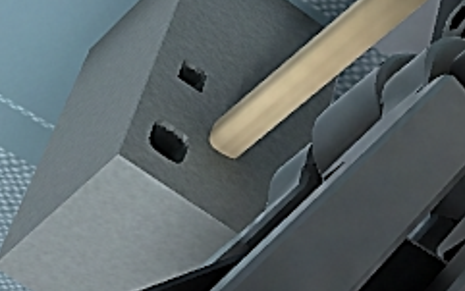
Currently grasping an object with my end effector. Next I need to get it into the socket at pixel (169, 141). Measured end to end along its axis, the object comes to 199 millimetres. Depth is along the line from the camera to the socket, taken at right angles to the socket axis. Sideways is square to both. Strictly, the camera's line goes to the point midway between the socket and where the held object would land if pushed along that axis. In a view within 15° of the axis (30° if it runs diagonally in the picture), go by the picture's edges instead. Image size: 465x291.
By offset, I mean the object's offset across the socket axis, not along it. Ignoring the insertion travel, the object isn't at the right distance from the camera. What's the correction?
Bring it closer to the camera.

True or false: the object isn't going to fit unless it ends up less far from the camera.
True

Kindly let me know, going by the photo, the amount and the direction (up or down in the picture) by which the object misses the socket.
Down, 6 mm

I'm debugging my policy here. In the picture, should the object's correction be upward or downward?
Upward

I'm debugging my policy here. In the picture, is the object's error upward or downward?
Downward

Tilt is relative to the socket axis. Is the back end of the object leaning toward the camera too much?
Yes

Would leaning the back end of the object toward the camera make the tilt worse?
Yes

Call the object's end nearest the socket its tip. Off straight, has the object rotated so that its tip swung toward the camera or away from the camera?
Away from the camera
